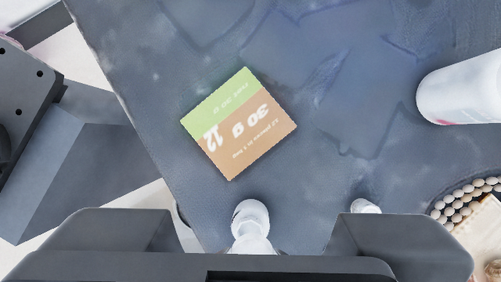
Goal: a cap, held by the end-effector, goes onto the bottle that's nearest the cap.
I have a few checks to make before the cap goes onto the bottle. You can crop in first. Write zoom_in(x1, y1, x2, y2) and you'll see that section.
zoom_in(200, 182, 300, 282)
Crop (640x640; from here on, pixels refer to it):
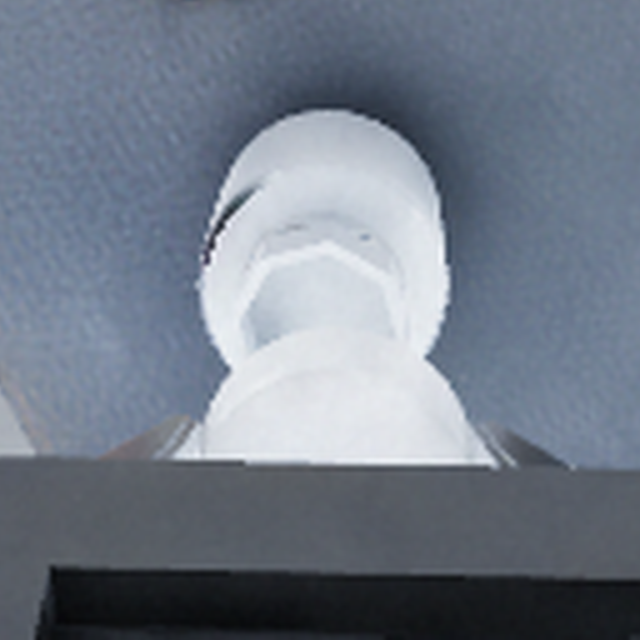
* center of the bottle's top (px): [318, 332]
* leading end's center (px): [336, 460]
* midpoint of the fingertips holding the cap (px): [322, 457]
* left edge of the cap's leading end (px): [198, 452]
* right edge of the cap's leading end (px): [474, 468]
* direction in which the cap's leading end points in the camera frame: [0.02, 0.01, 1.00]
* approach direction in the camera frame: [0.02, -0.03, 1.00]
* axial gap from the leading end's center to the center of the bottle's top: 33 mm
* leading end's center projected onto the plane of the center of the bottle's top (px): [340, 324]
